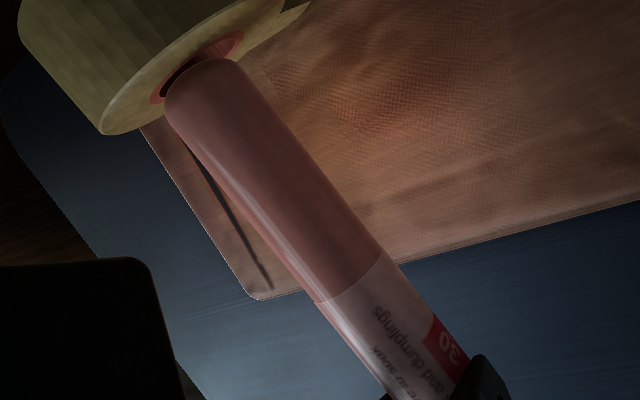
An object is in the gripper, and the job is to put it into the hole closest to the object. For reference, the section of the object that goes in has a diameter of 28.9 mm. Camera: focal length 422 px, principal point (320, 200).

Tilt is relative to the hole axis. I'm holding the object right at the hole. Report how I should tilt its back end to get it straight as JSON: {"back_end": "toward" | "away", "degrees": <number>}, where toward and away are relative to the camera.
{"back_end": "away", "degrees": 4.9}

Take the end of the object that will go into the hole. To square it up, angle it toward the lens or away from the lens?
Toward the lens

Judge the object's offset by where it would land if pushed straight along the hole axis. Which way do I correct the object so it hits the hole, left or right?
right

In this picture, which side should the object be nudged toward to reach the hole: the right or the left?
It should be nudged toward the right.

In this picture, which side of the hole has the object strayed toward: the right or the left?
It has strayed toward the left.

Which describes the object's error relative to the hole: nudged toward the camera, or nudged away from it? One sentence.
It's nudged toward the camera.

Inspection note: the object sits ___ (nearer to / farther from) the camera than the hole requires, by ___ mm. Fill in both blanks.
Nearer to, 7.6 mm
